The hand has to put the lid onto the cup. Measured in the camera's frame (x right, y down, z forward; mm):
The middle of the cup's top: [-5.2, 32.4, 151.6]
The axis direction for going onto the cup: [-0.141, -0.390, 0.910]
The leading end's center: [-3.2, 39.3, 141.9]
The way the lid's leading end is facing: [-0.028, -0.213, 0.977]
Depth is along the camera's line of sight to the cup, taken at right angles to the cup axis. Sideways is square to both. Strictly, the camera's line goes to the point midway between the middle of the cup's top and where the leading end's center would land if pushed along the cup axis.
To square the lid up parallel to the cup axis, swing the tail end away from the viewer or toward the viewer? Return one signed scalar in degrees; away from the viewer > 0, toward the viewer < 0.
12
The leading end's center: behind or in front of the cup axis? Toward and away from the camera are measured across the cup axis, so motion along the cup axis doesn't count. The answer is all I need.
behind
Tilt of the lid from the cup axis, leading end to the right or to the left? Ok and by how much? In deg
right, 5 degrees
